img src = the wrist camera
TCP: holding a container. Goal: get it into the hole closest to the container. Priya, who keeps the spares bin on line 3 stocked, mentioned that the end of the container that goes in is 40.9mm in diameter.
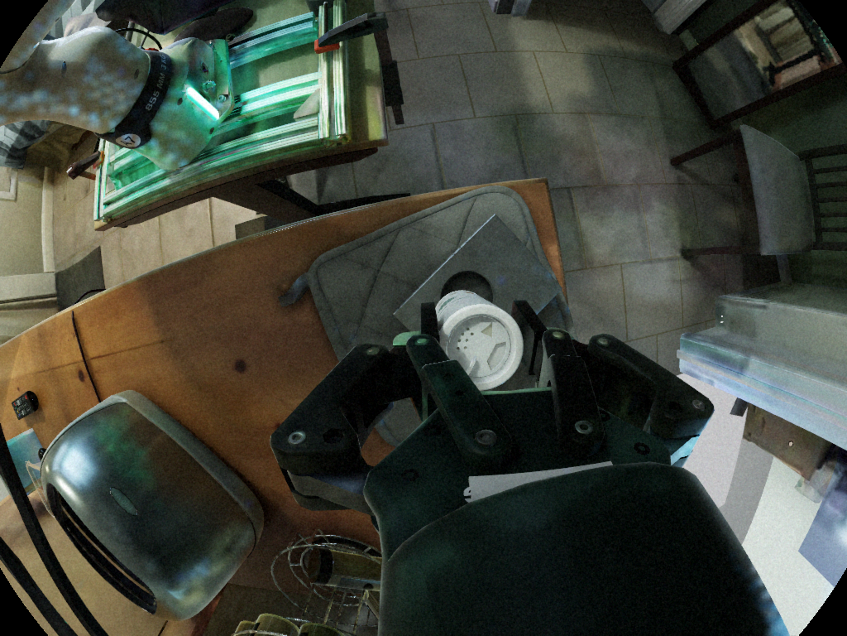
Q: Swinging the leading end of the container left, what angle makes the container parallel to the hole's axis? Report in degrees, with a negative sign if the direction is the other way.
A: 0
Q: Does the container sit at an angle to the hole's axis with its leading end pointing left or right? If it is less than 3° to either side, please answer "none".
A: none
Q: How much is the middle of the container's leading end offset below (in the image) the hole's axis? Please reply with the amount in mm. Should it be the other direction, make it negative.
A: 11.4
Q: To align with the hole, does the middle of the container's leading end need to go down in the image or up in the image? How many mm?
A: up, 11.4 mm
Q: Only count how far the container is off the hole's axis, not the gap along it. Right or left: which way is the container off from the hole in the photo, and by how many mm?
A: Left, 8.1 mm
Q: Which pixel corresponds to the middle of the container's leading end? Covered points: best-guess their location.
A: [461, 318]
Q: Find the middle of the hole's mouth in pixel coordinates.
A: [468, 299]
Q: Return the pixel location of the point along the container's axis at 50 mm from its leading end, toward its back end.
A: [470, 333]
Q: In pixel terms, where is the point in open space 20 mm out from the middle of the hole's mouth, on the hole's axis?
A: [471, 301]
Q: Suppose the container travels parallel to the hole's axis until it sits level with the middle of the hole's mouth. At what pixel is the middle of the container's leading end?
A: [458, 313]
